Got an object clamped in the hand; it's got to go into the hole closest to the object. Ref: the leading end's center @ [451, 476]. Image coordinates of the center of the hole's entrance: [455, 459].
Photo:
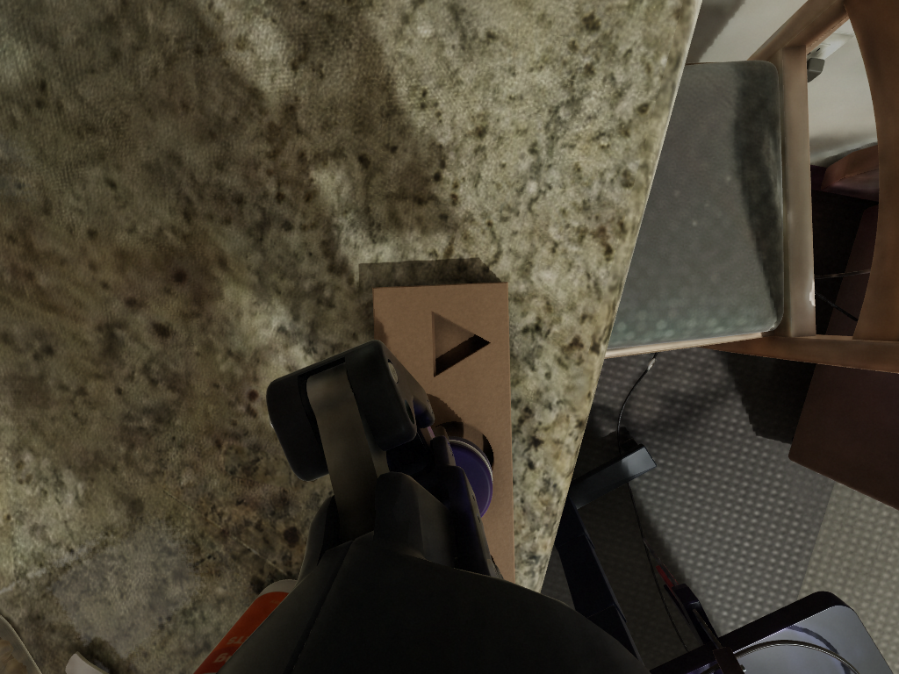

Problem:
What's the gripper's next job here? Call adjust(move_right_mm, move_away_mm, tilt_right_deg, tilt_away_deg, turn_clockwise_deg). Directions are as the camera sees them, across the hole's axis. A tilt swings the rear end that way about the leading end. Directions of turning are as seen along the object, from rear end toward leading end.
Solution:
adjust(-0.1, -2.9, 0, 1, 0)
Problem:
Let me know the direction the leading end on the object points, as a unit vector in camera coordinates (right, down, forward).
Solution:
[0.10, -0.03, 0.99]
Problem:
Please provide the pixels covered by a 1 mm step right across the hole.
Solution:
1.9
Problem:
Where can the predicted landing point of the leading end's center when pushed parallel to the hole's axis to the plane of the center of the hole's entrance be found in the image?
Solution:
[454, 464]
